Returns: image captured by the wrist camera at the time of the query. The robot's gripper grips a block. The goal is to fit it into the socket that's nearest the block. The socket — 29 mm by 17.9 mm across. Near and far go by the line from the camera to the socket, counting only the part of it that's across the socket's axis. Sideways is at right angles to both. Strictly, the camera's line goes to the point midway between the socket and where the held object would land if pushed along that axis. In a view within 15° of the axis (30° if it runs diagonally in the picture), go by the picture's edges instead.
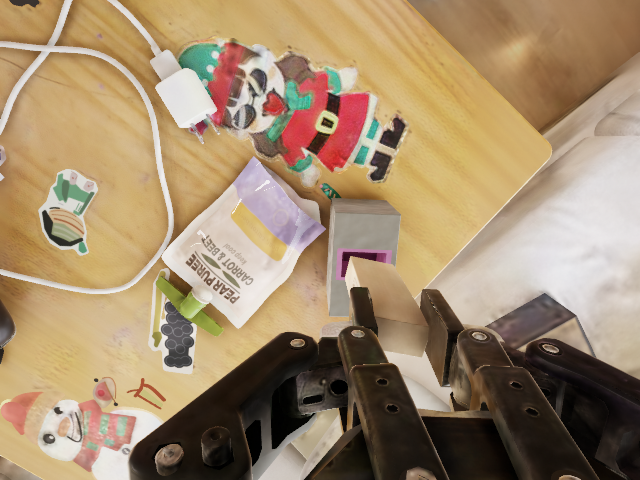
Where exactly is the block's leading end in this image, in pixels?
(369, 271)

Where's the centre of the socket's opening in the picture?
(363, 265)

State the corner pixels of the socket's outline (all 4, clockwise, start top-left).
(342, 251), (386, 253), (384, 278), (340, 277)

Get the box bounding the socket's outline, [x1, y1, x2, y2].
[340, 251, 386, 278]

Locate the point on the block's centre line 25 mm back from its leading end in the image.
(376, 288)

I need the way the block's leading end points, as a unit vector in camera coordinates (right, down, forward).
[-0.02, -0.26, 0.96]

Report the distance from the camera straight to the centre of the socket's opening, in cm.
27.1 cm

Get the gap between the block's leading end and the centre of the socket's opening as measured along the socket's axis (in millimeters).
40.3 mm

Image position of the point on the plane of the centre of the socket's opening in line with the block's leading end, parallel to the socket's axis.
(360, 250)

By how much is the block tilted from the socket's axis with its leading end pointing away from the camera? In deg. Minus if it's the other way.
+0.2

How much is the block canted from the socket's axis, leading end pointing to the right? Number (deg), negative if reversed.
-0.2

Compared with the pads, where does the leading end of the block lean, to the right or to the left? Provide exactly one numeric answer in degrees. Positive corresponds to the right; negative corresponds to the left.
-2.0

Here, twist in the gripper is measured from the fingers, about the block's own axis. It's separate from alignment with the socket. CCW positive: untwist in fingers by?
+11.0°

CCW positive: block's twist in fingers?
-11.0°

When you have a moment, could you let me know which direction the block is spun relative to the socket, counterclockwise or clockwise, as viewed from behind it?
Clockwise

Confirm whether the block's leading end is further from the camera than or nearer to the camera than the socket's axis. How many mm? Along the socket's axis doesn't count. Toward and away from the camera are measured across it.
nearer, 10.4 mm

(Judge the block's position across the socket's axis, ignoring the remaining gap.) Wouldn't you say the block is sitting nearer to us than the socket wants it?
Yes
